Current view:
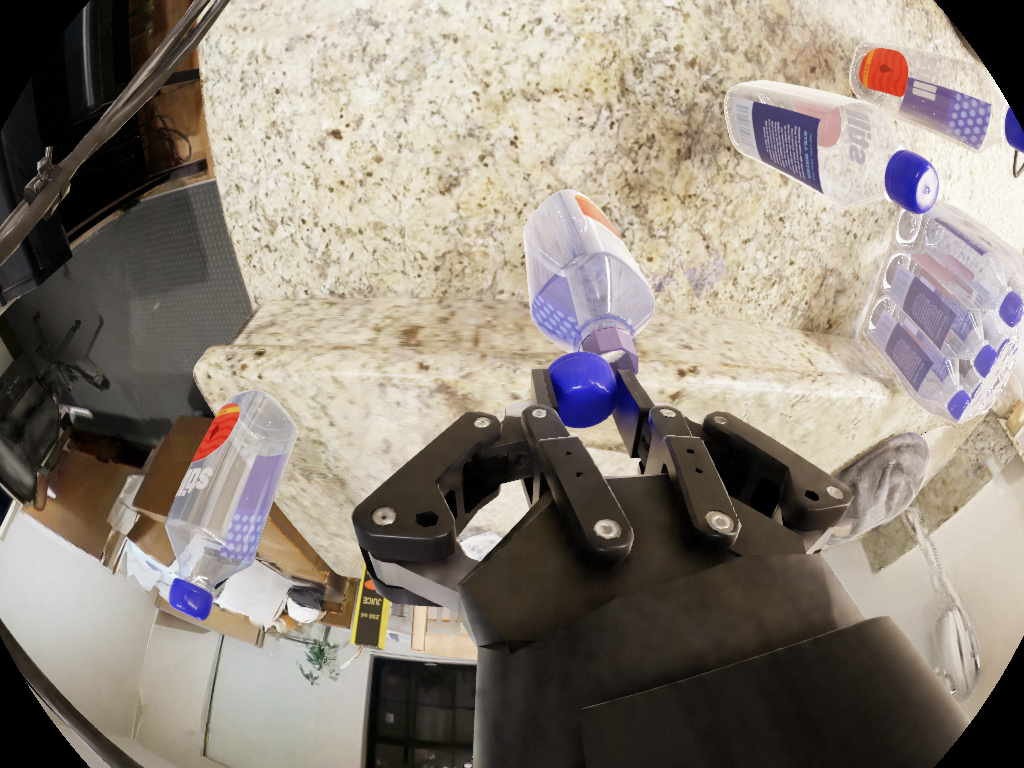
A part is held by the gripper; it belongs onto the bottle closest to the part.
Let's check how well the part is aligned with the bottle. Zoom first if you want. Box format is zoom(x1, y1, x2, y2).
zoom(480, 240, 730, 490)
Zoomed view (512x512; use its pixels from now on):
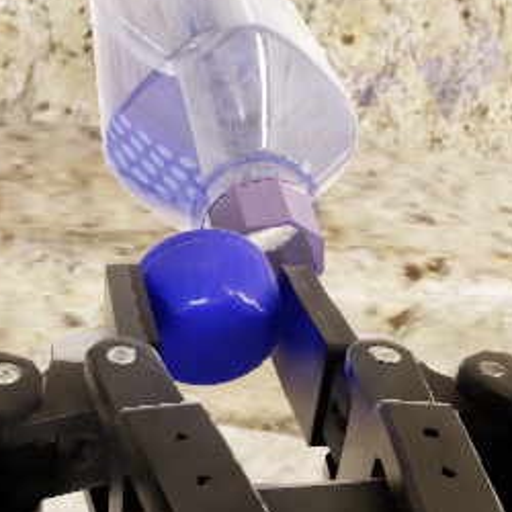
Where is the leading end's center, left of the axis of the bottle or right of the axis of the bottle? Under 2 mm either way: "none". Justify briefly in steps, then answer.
Leading end at (200, 279), bottle at (272, 265)
Gap along the axis ≈ 4.9 mm
Pushed straight on, it lands at (197, 264)
Its miss has a component of 72.9 px left
Scale that way ≈ 4.37 px/mm
Offset = 72.9 / 4.37 = 16.7 mm
Final answer: Left
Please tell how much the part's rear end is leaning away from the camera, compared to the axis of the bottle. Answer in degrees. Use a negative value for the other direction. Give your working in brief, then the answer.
Leading end at (200, 279)
20 mm back along its center line: (213, 345)
If it were straight, that would be at (212, 345)
The difference has a component of 0.2 px farther from the camera
At about 3.26 px/mm, that's 0.2 / 3.26 = 0.1 mm
Its rear end leans asin(0.1 / 20) = 0° that way
Final answer: 0
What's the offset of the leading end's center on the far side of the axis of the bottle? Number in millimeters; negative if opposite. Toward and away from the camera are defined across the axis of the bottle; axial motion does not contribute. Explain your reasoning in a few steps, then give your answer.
Leading end at (200, 279), bottle at (272, 265)
Gap along the axis ≈ 4.9 mm
Pushed straight on, it lands at (197, 264)
Its miss has a component of 18.6 px closer to the camera
Scale that way ≈ 3.21 px/mm
Offset = 18.6 / 3.21 = 5.8 mm
Final answer: -5.8
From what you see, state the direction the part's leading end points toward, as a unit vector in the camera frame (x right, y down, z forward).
[-0.01, -0.69, 0.72]
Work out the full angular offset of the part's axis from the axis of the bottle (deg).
0 degrees
